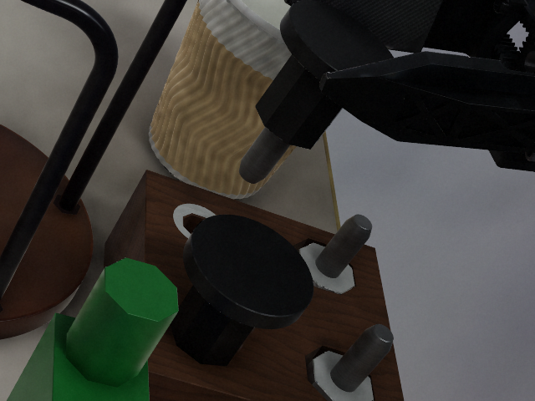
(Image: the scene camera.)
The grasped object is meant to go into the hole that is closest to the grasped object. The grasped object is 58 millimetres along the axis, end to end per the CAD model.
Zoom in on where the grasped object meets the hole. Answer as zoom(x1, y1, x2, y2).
zoom(130, 80, 350, 300)
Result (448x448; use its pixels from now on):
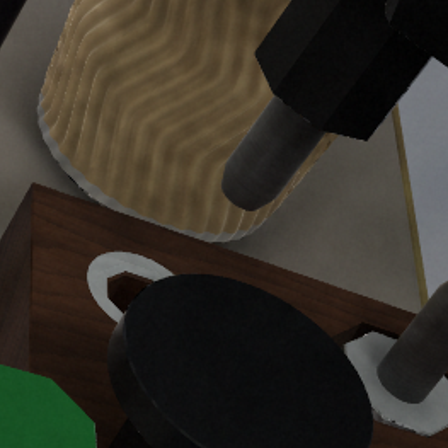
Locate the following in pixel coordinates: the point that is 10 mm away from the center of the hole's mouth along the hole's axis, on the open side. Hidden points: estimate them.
x=168, y=253
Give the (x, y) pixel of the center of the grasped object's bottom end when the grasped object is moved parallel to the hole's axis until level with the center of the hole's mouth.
x=166, y=311
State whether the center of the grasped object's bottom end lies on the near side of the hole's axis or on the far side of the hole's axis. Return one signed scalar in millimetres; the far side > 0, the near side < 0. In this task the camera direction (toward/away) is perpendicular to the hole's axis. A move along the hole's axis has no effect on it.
-0.4
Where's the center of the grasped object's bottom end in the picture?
x=239, y=195
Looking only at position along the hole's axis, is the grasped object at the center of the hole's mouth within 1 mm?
no
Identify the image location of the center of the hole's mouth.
x=142, y=295
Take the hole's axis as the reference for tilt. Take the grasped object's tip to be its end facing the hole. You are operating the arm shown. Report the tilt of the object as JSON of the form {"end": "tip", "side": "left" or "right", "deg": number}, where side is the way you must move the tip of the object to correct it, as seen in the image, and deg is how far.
{"end": "tip", "side": "right", "deg": 4}
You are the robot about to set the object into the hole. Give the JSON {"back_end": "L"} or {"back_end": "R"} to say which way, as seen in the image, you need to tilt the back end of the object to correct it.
{"back_end": "L"}
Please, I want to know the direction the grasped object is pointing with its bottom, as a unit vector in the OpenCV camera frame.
[-0.52, 0.68, 0.51]
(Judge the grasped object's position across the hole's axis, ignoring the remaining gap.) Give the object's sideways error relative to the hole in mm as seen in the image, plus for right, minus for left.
+4.9 mm
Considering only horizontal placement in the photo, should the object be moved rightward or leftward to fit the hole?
It should be moved leftward.
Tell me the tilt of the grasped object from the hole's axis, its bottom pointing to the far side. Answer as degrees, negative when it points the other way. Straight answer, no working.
-3
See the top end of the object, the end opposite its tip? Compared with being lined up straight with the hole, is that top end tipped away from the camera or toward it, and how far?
Away from the camera, 3 degrees.
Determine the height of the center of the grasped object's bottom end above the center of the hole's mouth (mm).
27.3
